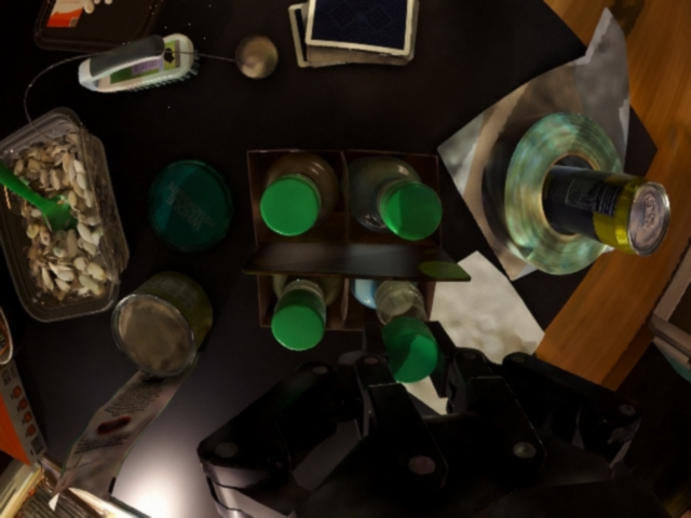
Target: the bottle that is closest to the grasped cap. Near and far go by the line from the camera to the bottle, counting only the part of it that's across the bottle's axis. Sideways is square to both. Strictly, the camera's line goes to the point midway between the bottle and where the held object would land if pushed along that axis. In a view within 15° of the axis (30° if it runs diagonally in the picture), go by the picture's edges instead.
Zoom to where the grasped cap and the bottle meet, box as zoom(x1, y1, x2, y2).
zoom(350, 270, 460, 380)
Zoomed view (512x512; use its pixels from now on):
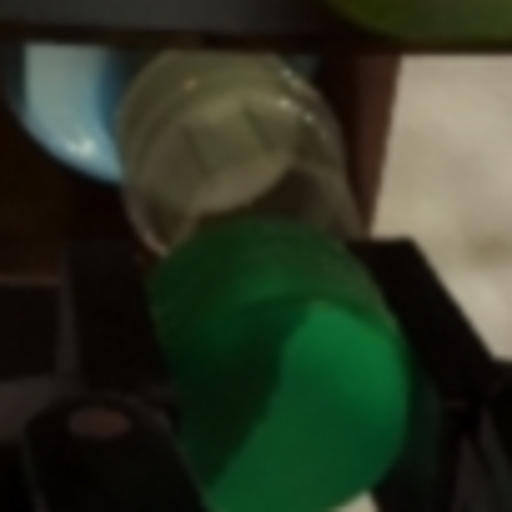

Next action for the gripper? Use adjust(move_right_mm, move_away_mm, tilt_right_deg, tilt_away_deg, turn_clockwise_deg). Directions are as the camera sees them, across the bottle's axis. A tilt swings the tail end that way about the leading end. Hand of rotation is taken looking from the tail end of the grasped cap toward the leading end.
adjust(5.6, -3.6, 0, 5, 0)
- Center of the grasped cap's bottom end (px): (251,330)
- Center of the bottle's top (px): (269,241)
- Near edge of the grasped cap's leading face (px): (203,228)
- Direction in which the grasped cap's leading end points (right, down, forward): [-0.02, -0.21, 0.98]
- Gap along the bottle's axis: 8.7 mm
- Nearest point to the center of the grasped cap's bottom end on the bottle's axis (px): (289,279)
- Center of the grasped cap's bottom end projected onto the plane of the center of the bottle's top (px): (234,290)
